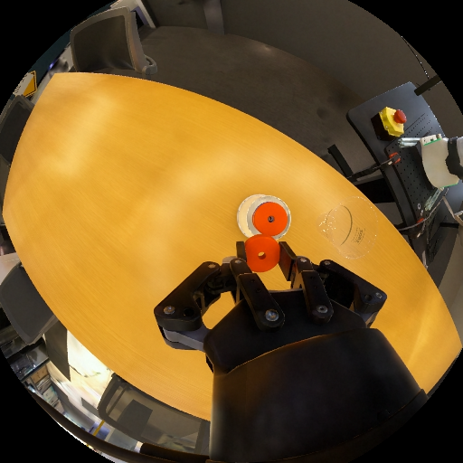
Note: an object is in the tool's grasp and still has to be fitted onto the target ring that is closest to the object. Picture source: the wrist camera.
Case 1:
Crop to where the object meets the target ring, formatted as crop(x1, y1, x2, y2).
crop(180, 170, 350, 340)
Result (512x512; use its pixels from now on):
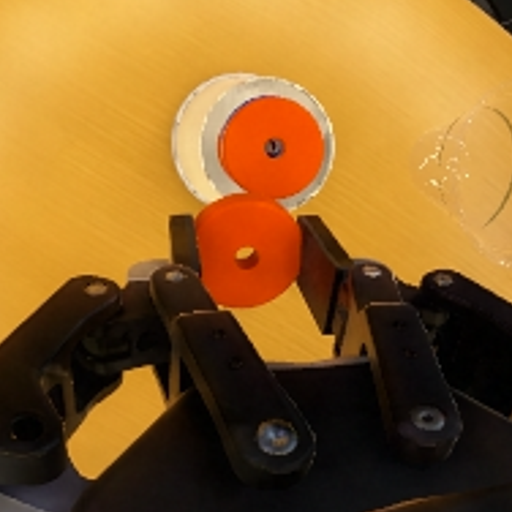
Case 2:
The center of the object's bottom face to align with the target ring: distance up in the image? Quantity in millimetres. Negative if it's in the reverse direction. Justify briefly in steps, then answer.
Leading end at (241, 245), target ring at (275, 148)
Gap along the axis ≈ 20.6 mm
Pushed straight on, it lands at (236, 234)
Its miss has a component of 86.5 px down in the image
Scale that way ≈ 2.78 px/mm
Offset = 86.5 / 2.78 = 31.1 mm
Answer: +31.1
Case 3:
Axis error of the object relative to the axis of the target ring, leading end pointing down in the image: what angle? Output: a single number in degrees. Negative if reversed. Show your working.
Leading end at (241, 245)
10 mm back along its center line: (247, 258)
If it were straight, that would be at (244, 251)
The difference has a component of 7.2 px down in the image
At about 3.19 px/mm, that's 7.2 / 3.19 = 2.3 mm
Its tail end leans asin(2.3 / 10) = 13° that way, so its leading end points up in the image
Answer: -13
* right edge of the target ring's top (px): (325, 149)
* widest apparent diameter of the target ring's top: 103 px
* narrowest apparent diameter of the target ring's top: 99 px
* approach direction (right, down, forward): [0.06, -0.08, 0.99]
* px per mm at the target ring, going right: 2.7
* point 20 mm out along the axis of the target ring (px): (284, 149)
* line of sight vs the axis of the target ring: 9°
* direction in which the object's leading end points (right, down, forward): [-0.02, -0.31, 0.95]
